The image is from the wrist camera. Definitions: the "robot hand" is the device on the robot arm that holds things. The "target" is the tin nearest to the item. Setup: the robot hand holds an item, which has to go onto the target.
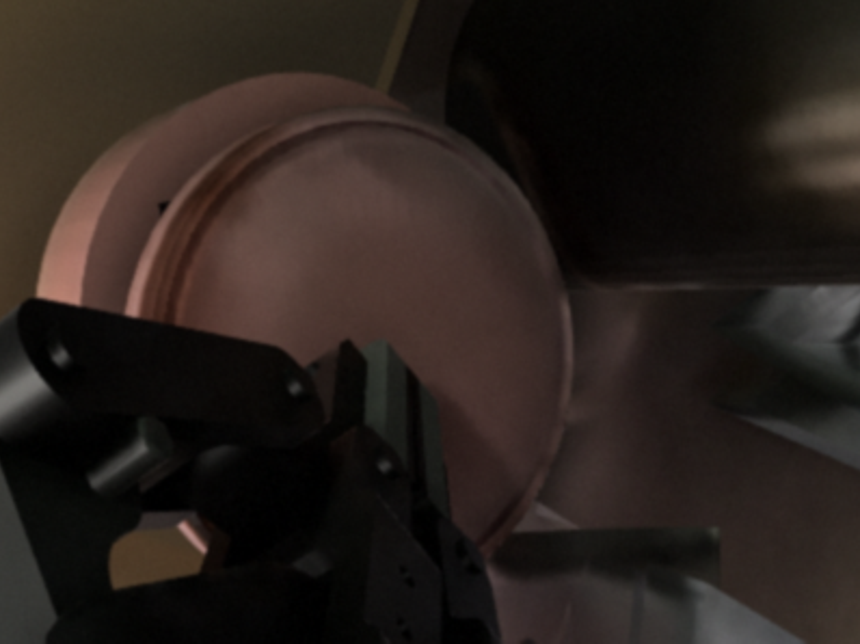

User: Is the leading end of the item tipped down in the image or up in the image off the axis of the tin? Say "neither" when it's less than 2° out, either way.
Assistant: neither
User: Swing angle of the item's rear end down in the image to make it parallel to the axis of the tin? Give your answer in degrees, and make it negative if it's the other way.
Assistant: +1
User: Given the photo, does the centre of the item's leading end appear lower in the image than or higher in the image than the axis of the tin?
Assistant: lower
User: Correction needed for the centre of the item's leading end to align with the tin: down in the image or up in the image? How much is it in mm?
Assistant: up, 7.4 mm
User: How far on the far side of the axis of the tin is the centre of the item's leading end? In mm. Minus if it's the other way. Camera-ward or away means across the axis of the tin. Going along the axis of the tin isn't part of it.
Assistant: +6.5
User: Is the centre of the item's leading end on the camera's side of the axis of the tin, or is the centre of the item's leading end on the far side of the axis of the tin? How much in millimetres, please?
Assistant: far side, 6.5 mm
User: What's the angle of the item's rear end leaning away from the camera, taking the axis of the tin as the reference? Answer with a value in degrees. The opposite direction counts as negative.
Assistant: +2
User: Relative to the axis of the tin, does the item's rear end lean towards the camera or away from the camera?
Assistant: away
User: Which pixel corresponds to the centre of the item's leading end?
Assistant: [348, 347]
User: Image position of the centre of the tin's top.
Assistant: [309, 306]
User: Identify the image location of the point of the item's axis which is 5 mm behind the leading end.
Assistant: [361, 348]
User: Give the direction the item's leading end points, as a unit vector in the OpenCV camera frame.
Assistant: [-0.41, 0.15, 0.90]
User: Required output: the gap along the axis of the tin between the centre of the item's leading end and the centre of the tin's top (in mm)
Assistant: 3.7 mm
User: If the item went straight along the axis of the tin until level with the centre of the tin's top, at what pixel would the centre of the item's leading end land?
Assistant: [339, 347]
